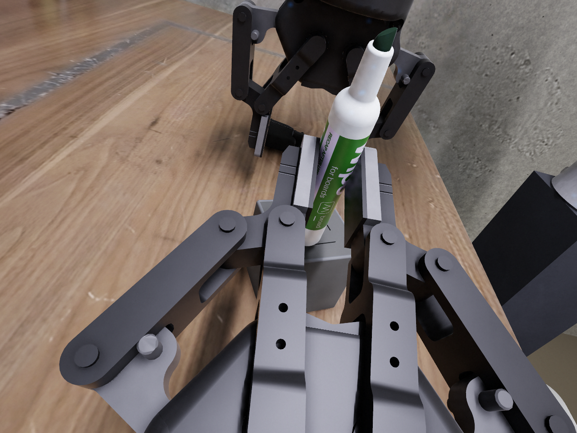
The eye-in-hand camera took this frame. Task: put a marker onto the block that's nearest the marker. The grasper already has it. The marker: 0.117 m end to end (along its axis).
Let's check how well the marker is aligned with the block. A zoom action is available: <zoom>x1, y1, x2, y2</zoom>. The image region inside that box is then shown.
<zoom>110, 80, 410, 380</zoom>
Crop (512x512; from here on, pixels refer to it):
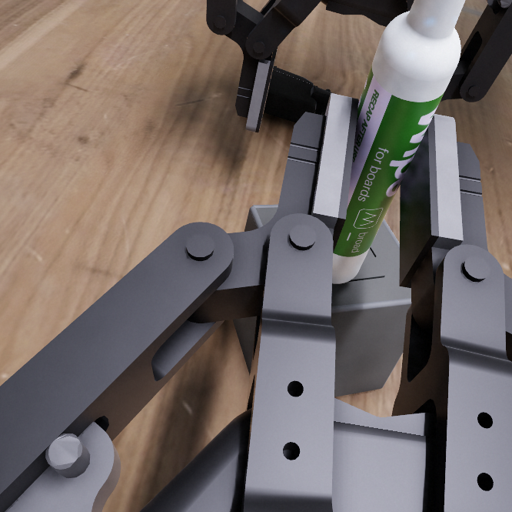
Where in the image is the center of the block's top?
(339, 250)
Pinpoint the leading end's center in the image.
(333, 260)
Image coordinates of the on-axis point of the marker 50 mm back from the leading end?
(371, 167)
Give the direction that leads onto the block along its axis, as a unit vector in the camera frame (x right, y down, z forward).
[-0.24, 0.74, 0.63]
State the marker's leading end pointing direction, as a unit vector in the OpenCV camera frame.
[-0.15, 0.52, 0.84]
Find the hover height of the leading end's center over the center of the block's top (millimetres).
6.4 mm
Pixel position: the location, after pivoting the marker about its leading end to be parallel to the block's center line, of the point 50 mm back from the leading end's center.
(382, 132)
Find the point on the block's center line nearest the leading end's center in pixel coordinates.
(344, 237)
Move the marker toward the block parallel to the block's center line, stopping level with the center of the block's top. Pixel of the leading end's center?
(328, 273)
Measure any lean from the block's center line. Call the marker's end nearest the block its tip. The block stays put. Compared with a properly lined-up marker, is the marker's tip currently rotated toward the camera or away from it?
The tip is rotated 18° away from the camera.
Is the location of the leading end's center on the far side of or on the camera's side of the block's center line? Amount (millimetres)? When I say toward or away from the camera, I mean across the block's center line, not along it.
Camera's side, 13.4 mm
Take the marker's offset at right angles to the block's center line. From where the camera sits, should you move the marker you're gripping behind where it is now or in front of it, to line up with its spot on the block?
Behind
